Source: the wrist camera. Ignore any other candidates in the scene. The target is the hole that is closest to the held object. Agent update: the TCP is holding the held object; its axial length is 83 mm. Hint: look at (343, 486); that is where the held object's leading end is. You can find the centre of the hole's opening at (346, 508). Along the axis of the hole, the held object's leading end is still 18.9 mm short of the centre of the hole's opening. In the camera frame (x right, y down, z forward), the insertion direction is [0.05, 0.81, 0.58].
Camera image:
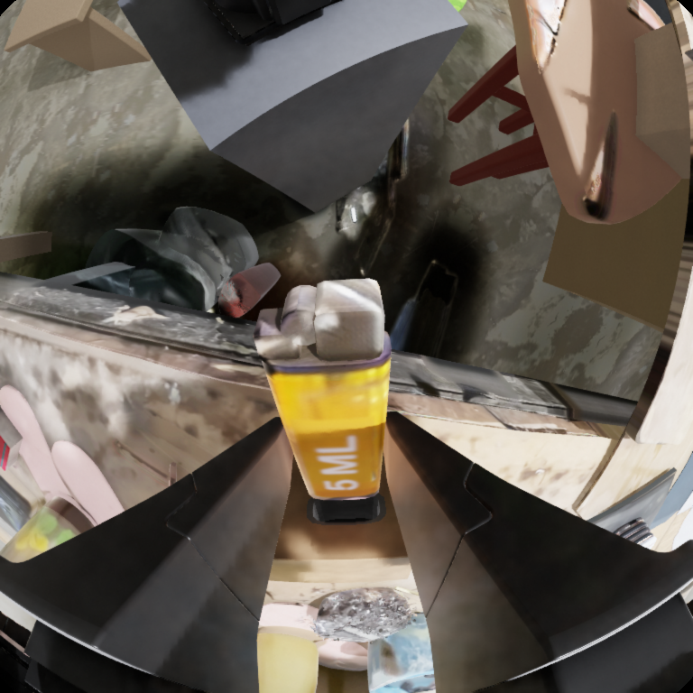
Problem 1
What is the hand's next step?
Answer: Tilt the held object's tail end 7.4° further from the camera, pivoting on its leading end. Then push it straight in.
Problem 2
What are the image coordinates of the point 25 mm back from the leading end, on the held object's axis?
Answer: (339, 455)
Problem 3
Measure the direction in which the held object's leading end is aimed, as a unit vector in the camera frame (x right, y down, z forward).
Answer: [0.04, 0.73, 0.68]
